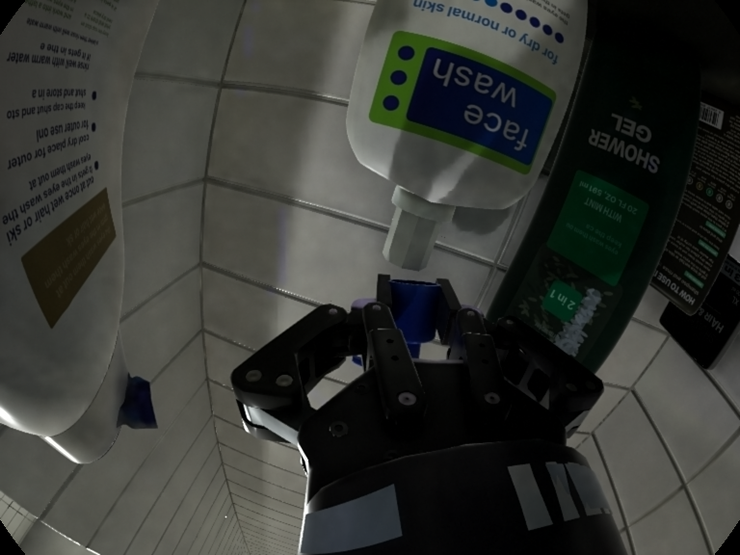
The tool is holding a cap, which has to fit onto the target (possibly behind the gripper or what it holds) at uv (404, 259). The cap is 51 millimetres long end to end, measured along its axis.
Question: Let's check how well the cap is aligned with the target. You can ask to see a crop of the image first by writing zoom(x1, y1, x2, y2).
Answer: zoom(320, 230, 480, 390)
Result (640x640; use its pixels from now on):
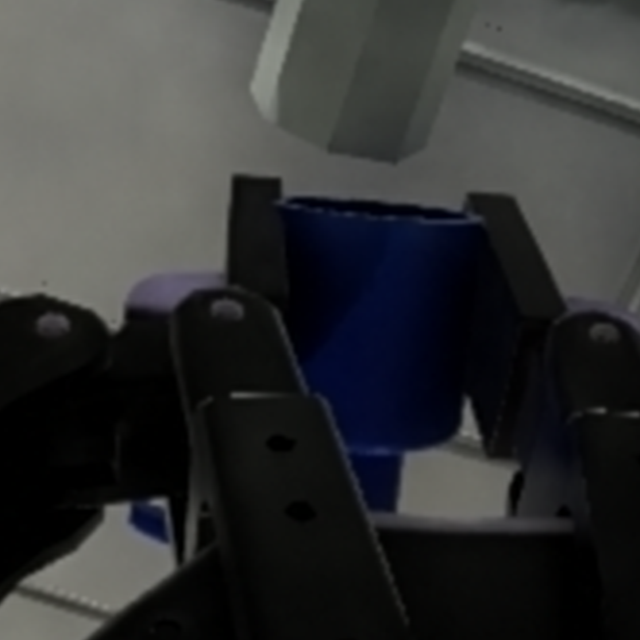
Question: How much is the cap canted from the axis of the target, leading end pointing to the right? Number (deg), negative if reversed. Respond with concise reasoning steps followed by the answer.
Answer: Leading end at (378, 208)
30 mm back along its center line: (358, 418)
If it were straight, that would be at (311, 379)
The difference has a component of 54.0 px to the right
At about 6.84 px/mm, that's 54.0 / 6.84 = 7.9 mm
Its tail end leans asin(7.9 / 30) = 15° that way, so its leading end points to the left
Final answer: -15
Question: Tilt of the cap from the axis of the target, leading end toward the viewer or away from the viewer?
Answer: away
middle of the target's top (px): (337, 118)
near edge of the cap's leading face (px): (366, 216)
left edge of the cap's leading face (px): (268, 198)
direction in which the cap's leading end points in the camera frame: [0.07, -0.99, -0.07]
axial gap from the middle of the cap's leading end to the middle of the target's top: 9.8 mm
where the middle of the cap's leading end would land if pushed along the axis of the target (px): (401, 146)
